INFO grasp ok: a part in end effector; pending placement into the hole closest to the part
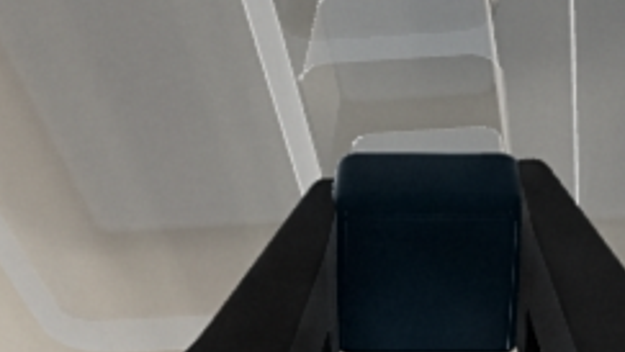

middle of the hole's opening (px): (408, 128)
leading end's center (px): (427, 219)
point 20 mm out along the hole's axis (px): (403, 306)
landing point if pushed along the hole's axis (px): (427, 175)

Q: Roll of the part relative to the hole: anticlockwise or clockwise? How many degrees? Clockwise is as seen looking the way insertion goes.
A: clockwise, 7 degrees

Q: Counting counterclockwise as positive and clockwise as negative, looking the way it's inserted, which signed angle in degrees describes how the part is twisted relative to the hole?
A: -7°

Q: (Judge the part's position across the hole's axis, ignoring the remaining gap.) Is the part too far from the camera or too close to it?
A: Too far from the camera, by 9 mm.

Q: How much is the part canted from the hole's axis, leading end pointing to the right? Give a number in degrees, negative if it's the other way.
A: -1

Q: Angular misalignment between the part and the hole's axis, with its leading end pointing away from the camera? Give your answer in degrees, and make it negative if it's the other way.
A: 18

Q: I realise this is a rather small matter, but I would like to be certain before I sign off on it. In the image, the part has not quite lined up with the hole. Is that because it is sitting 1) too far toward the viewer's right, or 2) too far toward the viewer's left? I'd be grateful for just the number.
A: 1

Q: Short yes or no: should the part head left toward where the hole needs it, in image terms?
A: Yes
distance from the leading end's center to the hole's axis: 9 mm
